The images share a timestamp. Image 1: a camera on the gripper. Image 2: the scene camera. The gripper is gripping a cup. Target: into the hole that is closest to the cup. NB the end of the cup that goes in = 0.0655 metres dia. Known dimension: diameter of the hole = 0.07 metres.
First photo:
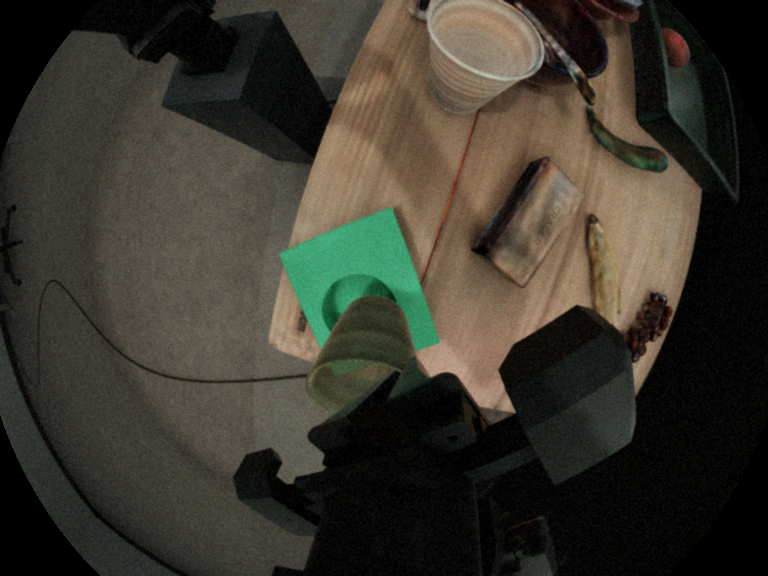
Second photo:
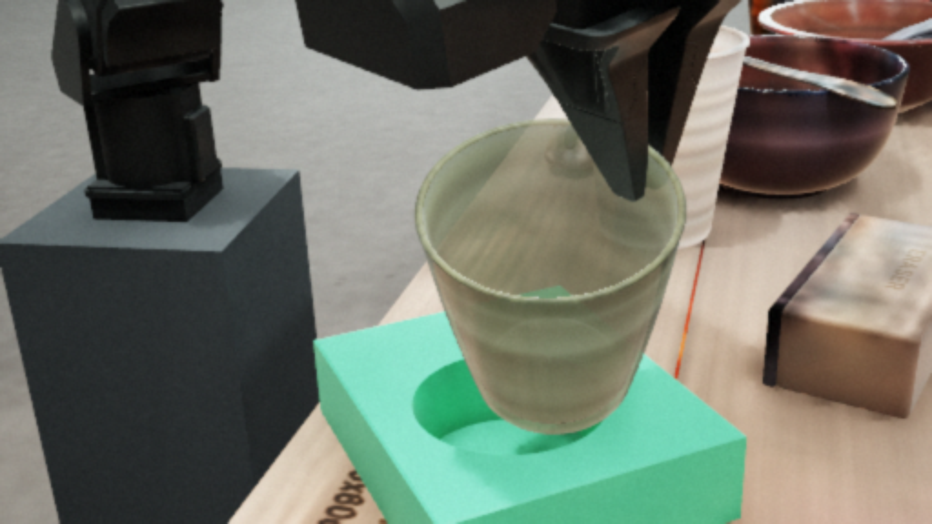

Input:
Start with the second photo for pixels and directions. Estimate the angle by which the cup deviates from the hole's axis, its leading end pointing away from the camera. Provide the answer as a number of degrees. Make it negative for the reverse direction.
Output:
22

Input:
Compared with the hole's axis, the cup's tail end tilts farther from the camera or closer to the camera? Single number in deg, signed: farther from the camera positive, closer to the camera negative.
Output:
-22

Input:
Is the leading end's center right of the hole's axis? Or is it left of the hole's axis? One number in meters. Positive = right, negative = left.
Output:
0.0154

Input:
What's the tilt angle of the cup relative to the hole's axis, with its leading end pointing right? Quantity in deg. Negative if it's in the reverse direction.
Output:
1

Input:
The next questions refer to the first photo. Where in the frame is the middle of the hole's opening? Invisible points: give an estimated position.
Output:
[359, 311]

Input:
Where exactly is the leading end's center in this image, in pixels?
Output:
[375, 318]

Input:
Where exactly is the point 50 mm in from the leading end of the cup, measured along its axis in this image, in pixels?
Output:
[368, 362]

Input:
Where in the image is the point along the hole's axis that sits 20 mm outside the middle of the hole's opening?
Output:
[356, 318]

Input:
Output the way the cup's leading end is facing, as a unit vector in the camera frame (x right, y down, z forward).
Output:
[0.07, -0.57, 0.82]

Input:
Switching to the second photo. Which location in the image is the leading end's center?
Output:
[553, 373]

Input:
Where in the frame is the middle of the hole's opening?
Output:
[510, 399]

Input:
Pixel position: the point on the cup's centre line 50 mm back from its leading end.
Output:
[550, 275]

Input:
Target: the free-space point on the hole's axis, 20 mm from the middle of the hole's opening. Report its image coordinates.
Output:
[509, 349]

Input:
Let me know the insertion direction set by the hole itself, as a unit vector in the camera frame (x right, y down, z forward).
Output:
[0.04, 0.91, 0.40]

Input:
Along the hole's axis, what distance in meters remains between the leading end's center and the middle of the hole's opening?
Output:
0.0109 m

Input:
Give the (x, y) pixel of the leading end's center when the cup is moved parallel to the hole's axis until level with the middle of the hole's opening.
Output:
[553, 400]

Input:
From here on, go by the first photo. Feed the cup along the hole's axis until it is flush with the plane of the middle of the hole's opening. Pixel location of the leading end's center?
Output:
[375, 314]
